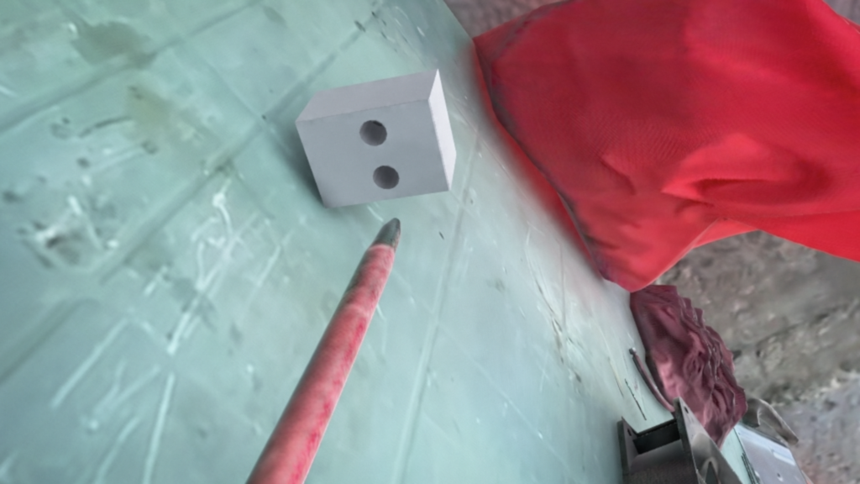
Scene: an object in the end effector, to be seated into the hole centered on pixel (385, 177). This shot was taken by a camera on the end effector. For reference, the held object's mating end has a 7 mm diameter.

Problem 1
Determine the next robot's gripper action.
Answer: Swing the object's tail end 4 degrees to the right and 5 degrees away from the viewer, pivoting on its leading end. Shift the object 0.0072 m to the left and 0.0047 m away from the viewer. Then guide it straight in.
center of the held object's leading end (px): (395, 222)
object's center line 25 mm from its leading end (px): (376, 262)
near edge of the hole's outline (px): (389, 166)
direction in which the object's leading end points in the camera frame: [0.15, -0.45, 0.88]
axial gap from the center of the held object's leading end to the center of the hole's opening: 0.0322 m
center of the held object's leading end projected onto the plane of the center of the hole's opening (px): (409, 172)
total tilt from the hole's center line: 7 degrees
